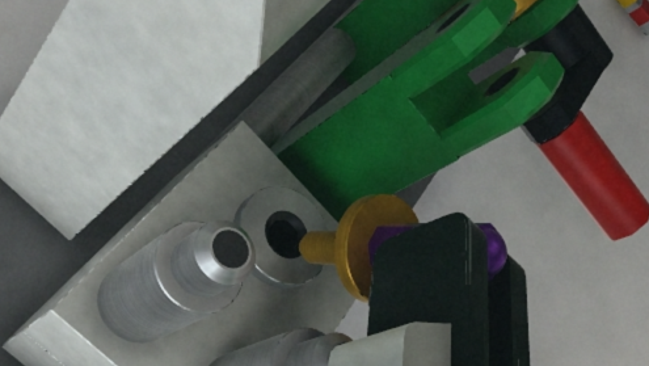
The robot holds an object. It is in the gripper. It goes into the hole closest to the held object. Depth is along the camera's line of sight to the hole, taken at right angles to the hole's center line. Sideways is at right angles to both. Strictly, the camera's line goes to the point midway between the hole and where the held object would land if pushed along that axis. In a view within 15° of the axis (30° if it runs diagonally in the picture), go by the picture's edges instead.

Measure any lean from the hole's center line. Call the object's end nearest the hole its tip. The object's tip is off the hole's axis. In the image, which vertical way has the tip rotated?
Up
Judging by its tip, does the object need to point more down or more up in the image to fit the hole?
down
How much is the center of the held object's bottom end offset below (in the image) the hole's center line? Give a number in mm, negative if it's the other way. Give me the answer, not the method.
+4.9
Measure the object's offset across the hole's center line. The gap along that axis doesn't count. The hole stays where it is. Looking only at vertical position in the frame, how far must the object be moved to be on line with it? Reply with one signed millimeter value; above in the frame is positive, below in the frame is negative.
+4.9 mm
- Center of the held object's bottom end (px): (306, 246)
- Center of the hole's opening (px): (287, 234)
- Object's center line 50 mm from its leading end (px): (466, 252)
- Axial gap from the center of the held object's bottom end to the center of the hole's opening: 7.4 mm
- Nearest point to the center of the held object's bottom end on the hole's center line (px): (302, 225)
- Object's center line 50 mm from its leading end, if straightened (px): (446, 176)
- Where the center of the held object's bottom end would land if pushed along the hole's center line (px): (290, 255)
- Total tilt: 18 degrees
